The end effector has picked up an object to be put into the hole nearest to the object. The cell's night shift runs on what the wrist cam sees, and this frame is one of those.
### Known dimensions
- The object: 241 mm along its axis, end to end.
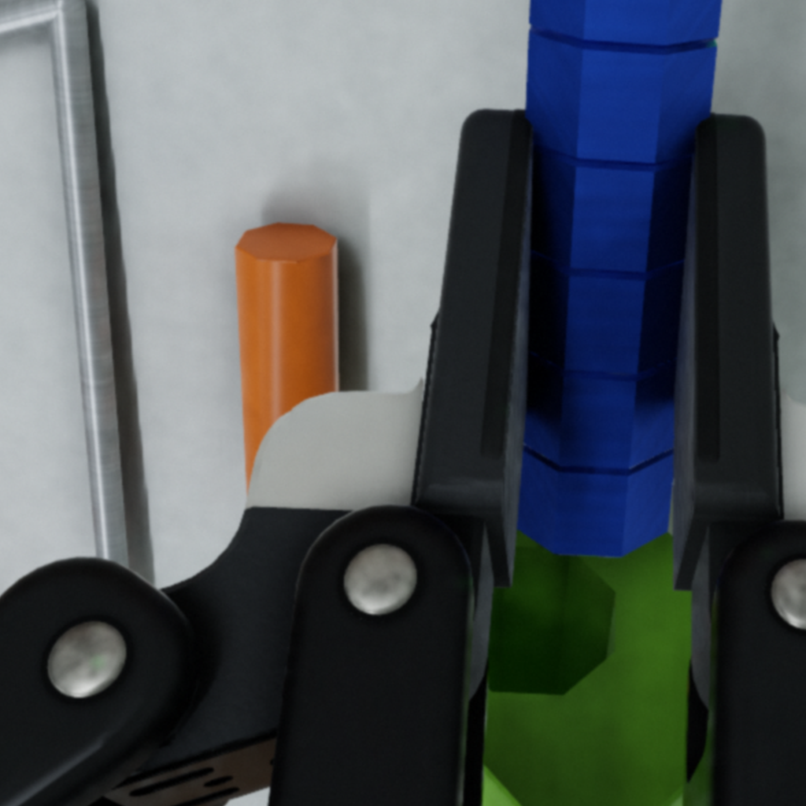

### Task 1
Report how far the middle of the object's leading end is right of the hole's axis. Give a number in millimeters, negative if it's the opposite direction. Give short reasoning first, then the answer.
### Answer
Leading end at [588, 512], hole at [533, 617]
Gap along the axis ≈ 20.7 mm
Pushed straight in, it lands at [577, 620]
Its miss has a component of 44.1 px right
Scale that way ≈ 8.77 px/mm
Offset = 44.1 / 8.77 = 5.0 mm
Answer: 5.0
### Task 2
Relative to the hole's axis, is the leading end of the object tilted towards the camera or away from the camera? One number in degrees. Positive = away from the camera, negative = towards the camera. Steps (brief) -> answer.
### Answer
If it were straight, the object would be seen about 36° from end-on
It's seen about 56° from end-on
Its rear end leans 56 - 36 = 20° away from the camera, so its leading end points towards the camera
Answer: -20
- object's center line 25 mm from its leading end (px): [604, 289]
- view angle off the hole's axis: 31°
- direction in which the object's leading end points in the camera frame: [-0.07, 0.91, 0.40]
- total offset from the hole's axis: 5.0 mm
